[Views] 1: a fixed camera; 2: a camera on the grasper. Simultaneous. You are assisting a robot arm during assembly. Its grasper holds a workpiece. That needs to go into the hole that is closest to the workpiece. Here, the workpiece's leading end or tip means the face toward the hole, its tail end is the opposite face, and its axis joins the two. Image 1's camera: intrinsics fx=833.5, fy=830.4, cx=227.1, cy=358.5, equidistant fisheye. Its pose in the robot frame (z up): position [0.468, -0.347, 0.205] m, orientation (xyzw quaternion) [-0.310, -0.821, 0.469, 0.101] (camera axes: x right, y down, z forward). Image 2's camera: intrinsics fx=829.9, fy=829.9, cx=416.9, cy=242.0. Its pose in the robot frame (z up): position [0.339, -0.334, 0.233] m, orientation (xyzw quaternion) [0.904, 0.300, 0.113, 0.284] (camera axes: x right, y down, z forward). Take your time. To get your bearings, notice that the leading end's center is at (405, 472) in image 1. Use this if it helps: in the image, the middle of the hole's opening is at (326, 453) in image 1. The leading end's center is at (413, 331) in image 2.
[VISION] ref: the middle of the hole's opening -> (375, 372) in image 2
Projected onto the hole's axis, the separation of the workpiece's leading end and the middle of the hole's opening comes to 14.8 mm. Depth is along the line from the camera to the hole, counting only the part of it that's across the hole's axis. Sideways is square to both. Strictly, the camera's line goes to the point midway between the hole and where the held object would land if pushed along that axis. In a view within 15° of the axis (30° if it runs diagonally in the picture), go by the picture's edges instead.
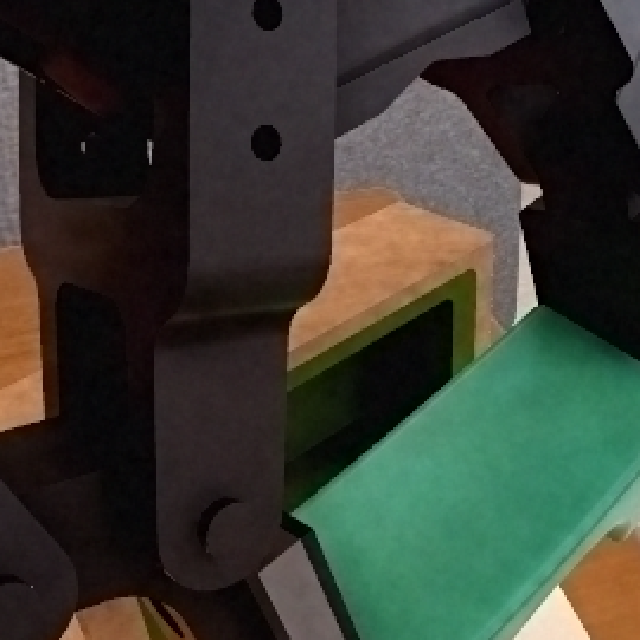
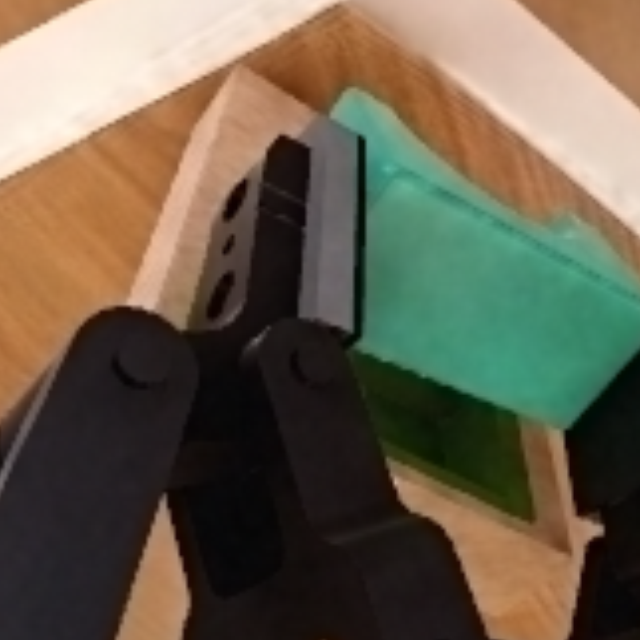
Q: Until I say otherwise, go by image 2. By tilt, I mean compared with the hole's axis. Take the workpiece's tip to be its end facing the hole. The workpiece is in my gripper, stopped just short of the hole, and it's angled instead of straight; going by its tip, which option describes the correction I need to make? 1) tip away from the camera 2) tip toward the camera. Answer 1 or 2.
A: 1
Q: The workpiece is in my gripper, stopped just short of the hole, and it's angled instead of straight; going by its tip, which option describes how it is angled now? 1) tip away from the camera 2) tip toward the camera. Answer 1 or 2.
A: 2
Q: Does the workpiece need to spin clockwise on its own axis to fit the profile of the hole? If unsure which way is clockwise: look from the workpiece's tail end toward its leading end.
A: Yes
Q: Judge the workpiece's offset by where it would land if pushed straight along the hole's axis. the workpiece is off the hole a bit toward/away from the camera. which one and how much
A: toward, 4.2 mm
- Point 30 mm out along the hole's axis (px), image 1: (473, 548)
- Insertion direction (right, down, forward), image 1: [-0.60, -0.37, 0.71]
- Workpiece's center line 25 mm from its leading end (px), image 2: (499, 220)
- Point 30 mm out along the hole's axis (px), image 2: (477, 269)
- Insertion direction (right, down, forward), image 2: [-0.61, 0.66, 0.44]
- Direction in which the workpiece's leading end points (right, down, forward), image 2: [-0.57, 0.76, 0.30]
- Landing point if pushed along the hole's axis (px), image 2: (365, 380)
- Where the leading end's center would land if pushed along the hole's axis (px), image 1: (336, 429)
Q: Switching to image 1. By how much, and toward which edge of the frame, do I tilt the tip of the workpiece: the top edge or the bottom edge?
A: 5.2° toward the bottom edge
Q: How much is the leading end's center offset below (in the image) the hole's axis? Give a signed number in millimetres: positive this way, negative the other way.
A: -4.0
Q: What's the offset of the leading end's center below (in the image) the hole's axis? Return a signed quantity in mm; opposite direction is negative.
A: -4.0
